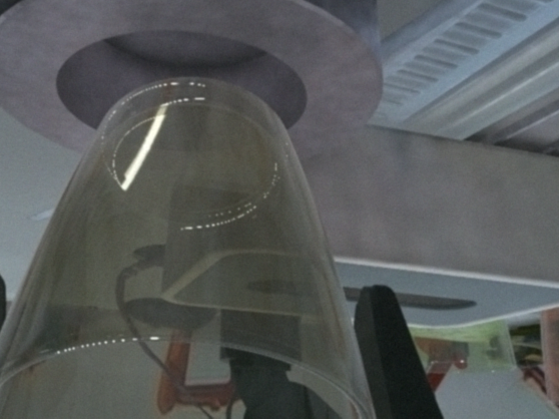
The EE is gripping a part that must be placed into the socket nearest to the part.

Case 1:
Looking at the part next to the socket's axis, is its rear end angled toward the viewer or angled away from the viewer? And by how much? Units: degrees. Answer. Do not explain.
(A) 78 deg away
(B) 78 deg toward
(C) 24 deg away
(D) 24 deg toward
D

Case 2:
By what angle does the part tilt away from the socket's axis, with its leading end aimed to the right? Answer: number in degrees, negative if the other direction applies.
1

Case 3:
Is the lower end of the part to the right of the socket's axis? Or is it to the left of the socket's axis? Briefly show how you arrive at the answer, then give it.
Leading end at (193, 153), socket at (182, 101)
Gap along the axis ≈ 13.9 mm
Pushed straight in, it lands at (196, 109)
Its miss has a component of 14.5 px to the right
Scale that way ≈ 3.49 px/mm
Offset = 14.5 / 3.49 = 4.2 mm
So: right

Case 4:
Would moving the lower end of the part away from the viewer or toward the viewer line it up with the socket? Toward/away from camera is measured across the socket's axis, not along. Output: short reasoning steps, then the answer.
Leading end at (193, 153), socket at (182, 101)
Gap along the axis ≈ 13.9 mm
Pushed straight in, it lands at (196, 109)
Its miss has a component of 7.0 px away from the viewer
Scale that way ≈ 1.62 px/mm
Offset = 7.0 / 1.62 = 4.3 mm
So: toward

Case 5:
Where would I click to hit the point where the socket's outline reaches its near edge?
(185, 31)

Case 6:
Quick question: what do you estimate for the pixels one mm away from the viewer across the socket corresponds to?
1.7

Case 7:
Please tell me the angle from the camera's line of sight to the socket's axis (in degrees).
62 deg

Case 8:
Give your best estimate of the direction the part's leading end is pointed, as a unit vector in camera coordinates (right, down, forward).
[0.02, -0.65, 0.76]

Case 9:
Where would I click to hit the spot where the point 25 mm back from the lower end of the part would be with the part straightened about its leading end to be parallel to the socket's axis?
(188, 240)
